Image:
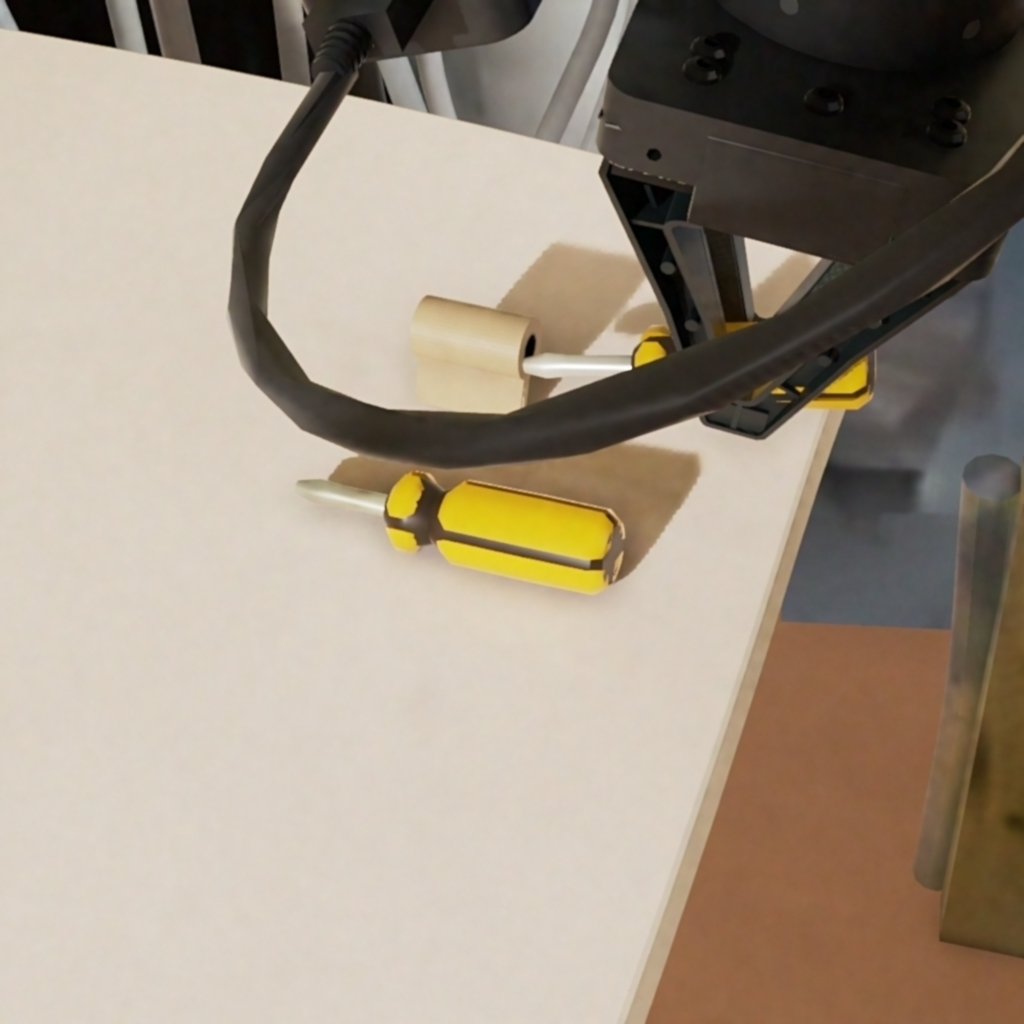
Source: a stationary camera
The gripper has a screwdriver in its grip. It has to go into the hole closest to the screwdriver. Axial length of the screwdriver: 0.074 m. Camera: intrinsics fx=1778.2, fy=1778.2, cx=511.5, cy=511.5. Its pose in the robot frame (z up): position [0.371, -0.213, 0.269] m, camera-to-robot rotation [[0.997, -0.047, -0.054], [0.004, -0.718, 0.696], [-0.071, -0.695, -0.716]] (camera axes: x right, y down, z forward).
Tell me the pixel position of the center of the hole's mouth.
(530, 349)
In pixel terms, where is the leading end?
(525, 365)
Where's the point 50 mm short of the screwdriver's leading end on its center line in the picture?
(754, 364)
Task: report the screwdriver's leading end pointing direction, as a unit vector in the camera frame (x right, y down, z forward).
[-0.94, -0.03, 0.35]
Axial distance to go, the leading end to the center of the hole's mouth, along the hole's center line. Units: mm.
1.2 mm
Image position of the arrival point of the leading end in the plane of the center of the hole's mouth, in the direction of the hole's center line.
(520, 364)
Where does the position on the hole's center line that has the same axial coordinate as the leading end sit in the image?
(535, 350)
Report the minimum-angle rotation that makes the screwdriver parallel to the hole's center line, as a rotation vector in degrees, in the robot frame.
[4, 9, -7]
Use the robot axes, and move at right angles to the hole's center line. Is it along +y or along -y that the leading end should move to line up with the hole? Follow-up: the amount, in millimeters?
+y, 5.1 mm
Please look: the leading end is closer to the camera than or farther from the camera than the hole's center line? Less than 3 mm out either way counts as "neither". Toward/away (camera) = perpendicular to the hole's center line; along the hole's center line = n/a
Closer
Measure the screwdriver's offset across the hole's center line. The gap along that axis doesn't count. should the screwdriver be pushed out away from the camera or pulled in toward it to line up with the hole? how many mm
pushed out away from the camera, 4.1 mm
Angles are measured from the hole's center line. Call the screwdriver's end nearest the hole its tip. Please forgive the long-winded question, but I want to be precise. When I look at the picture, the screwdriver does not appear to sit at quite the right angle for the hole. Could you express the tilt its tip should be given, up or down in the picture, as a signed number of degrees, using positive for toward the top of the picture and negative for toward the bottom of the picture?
+12°
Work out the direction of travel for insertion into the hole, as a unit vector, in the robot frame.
[-0.93, 0.38, 0.00]
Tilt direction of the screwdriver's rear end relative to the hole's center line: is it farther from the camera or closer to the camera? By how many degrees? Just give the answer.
Closer, 1 degree
